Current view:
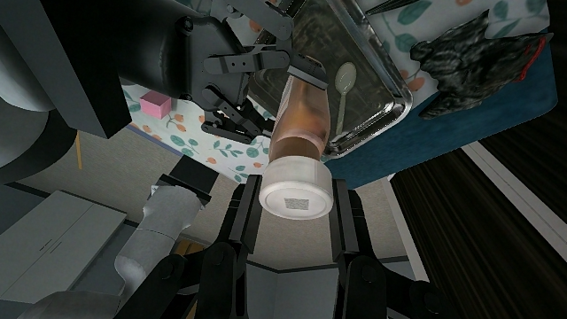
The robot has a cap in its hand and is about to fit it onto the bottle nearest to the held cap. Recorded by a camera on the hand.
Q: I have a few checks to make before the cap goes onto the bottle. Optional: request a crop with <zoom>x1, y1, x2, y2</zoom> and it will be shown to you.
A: <zoom>220, 90, 340, 210</zoom>
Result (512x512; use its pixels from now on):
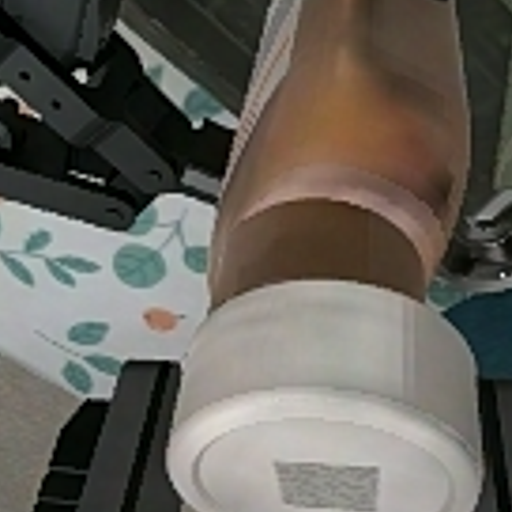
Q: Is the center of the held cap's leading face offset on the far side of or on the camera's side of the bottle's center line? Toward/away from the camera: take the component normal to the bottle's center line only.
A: Camera's side
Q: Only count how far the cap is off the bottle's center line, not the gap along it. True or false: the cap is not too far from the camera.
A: True
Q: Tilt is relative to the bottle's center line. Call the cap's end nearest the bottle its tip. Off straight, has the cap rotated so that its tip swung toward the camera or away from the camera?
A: Toward the camera
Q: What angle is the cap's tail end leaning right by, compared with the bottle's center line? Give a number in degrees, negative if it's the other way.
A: 0.6
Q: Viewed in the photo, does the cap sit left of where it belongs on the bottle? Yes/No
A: No
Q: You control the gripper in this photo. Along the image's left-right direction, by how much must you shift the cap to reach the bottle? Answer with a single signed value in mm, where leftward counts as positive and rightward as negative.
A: +3 mm
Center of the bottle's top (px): (313, 358)
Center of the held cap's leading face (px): (328, 377)
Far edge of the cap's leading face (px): (321, 450)
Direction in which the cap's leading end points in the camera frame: [0.11, -0.74, 0.67]
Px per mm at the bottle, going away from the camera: 4.0
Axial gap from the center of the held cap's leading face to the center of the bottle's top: 0.9 cm
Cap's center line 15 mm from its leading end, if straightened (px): (321, 468)
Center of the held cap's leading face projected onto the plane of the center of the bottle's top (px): (332, 328)
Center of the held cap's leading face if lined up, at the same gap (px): (308, 406)
